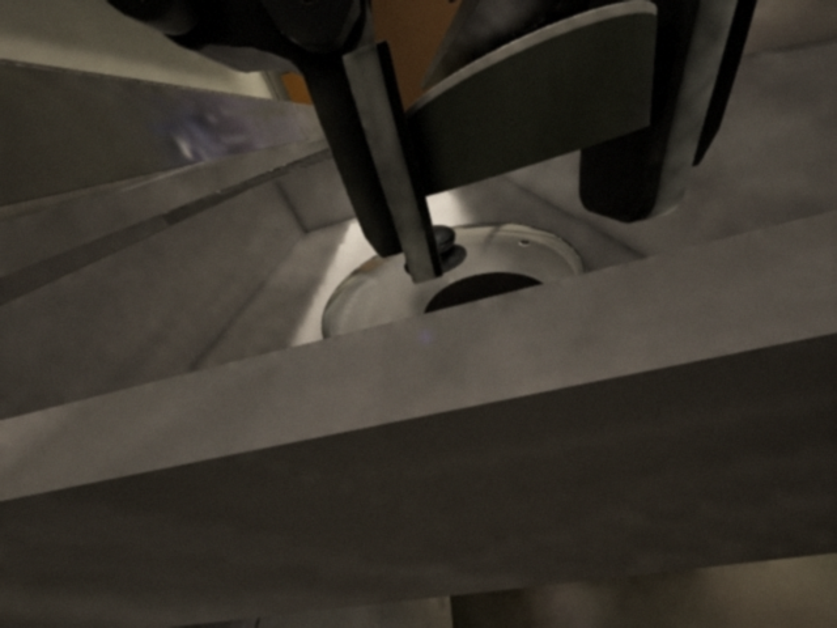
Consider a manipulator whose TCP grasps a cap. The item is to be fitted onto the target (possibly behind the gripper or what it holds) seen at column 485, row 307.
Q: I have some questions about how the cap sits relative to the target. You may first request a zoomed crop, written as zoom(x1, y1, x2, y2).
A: zoom(340, 0, 750, 410)
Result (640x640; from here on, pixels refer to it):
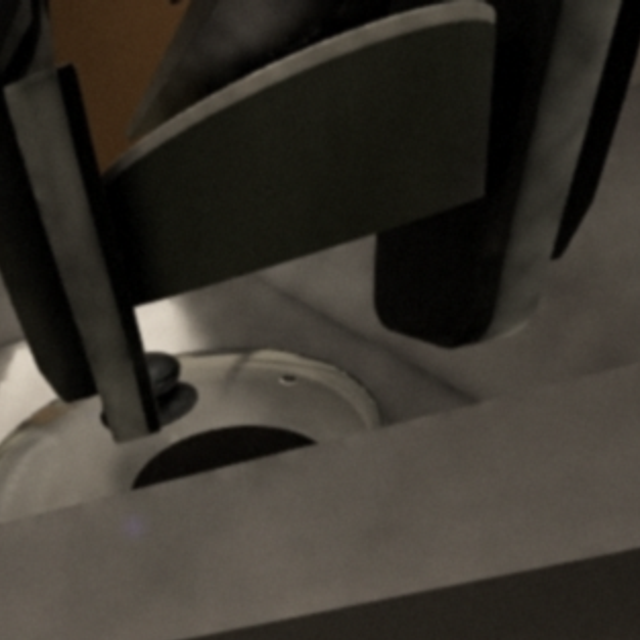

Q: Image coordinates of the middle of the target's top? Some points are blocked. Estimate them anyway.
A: x=227, y=480

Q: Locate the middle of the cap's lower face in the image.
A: x=272, y=260

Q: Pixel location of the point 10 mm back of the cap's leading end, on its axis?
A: x=261, y=167

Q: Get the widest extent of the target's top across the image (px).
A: 216 px

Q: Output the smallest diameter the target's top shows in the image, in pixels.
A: 133 px

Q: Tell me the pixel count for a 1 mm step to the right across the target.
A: 5.2

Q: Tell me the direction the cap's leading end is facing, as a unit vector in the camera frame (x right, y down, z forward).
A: [0.28, 0.86, 0.41]

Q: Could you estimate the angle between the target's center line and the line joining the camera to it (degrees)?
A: 51°

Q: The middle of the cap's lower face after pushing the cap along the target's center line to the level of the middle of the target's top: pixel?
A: x=282, y=486

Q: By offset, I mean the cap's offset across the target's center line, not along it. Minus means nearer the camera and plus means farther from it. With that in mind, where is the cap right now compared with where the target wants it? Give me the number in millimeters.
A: -3.2 mm

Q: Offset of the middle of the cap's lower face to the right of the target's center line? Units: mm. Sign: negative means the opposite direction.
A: 9.7

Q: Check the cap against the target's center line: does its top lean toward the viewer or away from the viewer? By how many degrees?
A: Away, 11°
